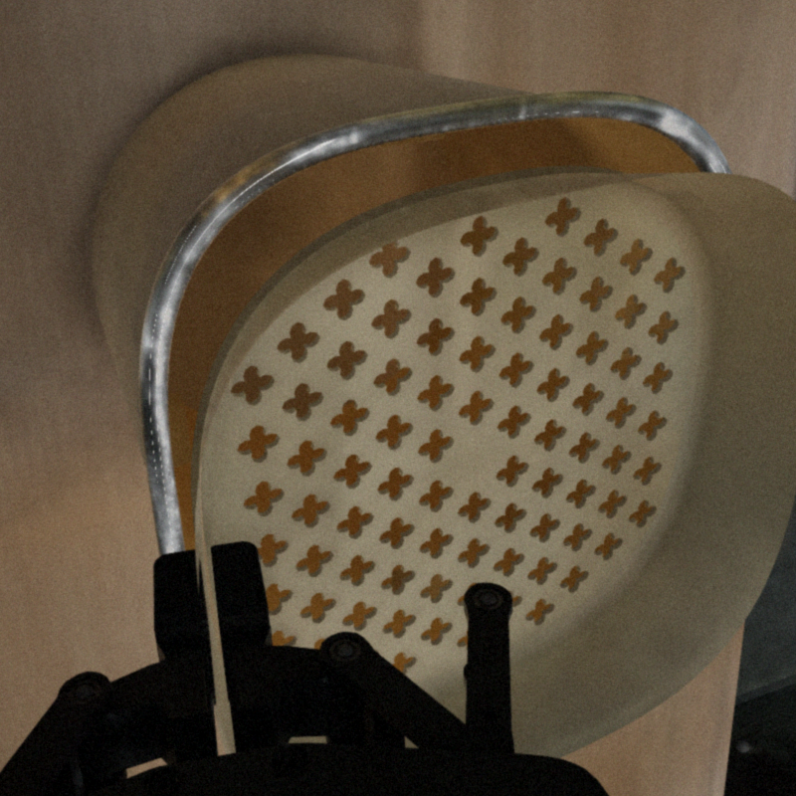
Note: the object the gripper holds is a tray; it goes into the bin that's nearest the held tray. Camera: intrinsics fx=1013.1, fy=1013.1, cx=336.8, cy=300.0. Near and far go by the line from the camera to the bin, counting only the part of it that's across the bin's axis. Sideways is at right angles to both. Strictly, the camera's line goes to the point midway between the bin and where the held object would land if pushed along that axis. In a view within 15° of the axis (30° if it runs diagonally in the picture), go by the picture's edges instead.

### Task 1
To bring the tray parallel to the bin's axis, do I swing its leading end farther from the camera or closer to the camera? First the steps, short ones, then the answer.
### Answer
If it were straight, the tray would be seen about 41° from end-on
It's seen about 46° from end-on
Its back end leans 46 - 41 = 5° farther from the camera, so its leading end points closer to the camera
Final answer: farther
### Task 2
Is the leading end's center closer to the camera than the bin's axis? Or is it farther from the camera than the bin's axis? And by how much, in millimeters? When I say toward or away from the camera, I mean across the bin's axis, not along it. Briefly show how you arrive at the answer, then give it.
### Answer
Leading end at (471, 456), bin at (477, 433)
Gap along the axis ≈ 9.5 mm
Pushed straight in, it lands at (450, 435)
Its miss has a component of 17.8 px closer to the camera
Scale that way ≈ 3.58 px/mm
Offset = 17.8 / 3.58 = 5.0 mm
Final answer: 5.0 mm closer
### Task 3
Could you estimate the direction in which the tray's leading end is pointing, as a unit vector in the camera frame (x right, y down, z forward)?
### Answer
[-0.40, -0.40, 0.82]
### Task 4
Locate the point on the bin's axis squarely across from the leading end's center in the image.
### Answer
(498, 454)
